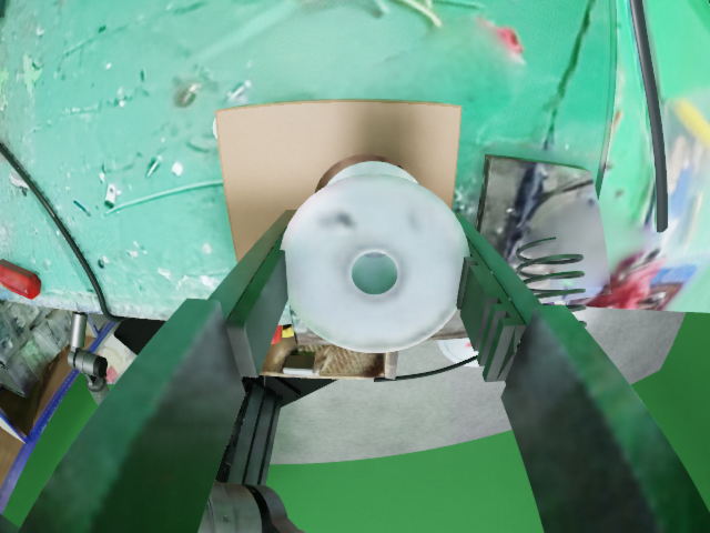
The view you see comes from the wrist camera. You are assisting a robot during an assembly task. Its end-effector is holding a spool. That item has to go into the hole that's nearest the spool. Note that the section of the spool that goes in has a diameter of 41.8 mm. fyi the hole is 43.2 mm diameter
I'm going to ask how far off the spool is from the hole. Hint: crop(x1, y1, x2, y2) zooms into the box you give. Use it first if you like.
crop(250, 110, 560, 420)
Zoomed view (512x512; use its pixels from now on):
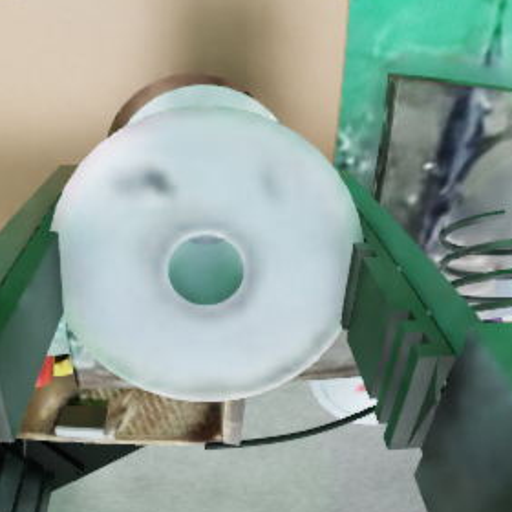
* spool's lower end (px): (203, 178)
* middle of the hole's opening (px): (192, 160)
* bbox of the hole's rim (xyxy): [105, 73, 279, 237]
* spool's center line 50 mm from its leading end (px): (209, 250)
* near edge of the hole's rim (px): (185, 73)
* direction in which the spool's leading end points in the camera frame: [0.04, -0.34, 0.94]
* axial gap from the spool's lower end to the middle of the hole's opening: 12.4 mm
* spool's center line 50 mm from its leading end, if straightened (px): (216, 312)
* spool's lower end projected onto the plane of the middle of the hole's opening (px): (202, 159)

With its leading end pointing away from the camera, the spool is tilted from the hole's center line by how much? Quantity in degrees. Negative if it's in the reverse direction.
11

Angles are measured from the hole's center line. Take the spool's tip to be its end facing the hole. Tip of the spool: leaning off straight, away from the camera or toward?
Away
